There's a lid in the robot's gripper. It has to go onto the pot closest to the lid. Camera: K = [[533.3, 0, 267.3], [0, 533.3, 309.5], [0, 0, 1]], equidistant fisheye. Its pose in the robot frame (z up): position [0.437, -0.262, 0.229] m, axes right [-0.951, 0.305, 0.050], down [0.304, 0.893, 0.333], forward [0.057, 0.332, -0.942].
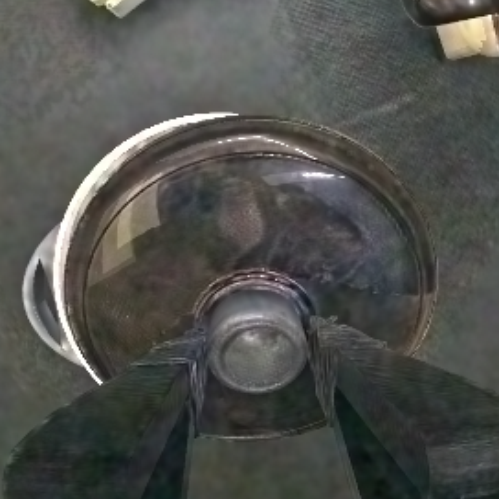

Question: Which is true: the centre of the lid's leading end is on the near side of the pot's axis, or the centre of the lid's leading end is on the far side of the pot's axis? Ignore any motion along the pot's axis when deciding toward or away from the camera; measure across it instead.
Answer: near side

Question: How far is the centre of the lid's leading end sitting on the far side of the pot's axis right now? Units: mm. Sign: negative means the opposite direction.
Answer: -2

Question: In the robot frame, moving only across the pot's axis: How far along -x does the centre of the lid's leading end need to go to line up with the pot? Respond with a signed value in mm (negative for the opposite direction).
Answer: -11

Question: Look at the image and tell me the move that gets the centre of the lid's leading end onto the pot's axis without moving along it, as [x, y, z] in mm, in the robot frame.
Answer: [10.9, -1.9, 0.0]

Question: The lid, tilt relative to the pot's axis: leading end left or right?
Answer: left

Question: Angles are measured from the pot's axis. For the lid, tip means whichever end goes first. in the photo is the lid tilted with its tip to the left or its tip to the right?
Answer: left

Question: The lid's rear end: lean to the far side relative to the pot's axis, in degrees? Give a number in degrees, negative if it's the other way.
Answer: 14

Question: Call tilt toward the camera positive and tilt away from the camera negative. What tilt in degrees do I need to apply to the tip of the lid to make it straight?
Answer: -14°

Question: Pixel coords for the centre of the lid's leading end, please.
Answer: (253, 298)

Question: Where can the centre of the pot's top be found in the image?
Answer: (219, 289)

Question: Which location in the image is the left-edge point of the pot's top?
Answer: (52, 286)

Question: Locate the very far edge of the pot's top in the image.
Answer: (218, 437)

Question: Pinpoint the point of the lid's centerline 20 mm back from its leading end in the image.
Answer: (257, 337)

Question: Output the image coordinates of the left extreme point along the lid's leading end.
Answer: (70, 298)

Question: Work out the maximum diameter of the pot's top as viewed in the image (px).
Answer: 337

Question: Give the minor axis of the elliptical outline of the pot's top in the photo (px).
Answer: 321

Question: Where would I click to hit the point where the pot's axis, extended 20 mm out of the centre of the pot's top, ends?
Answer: (217, 309)

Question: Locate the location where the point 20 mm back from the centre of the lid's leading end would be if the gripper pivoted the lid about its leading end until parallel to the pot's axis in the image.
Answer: (254, 321)

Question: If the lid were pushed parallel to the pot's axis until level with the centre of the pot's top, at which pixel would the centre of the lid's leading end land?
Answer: (252, 285)

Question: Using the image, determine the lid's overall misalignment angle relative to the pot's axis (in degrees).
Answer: 14
